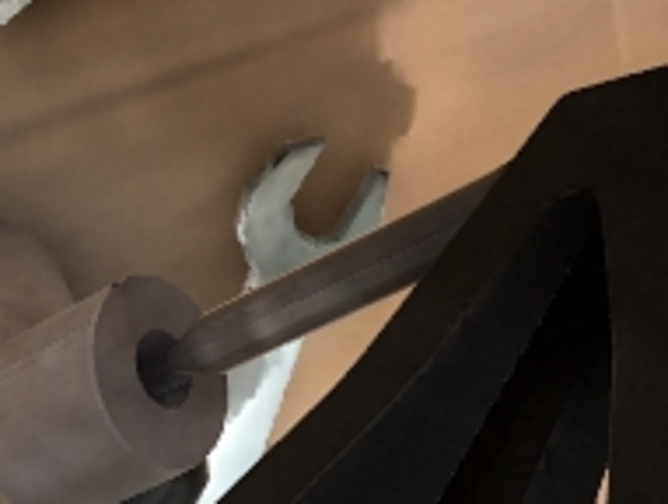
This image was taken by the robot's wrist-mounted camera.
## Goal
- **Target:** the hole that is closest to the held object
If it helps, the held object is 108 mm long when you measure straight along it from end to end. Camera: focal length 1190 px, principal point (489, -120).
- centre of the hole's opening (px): (164, 368)
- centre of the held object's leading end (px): (177, 361)
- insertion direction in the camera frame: [-0.83, 0.49, 0.27]
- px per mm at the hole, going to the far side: 5.9
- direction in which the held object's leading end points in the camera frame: [-0.80, 0.49, 0.33]
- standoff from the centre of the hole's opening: 2.0 mm
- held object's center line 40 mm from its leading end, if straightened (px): (469, 216)
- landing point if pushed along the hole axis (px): (163, 368)
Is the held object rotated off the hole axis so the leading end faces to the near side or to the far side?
far side
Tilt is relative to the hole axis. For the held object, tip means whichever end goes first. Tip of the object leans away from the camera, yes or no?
Yes
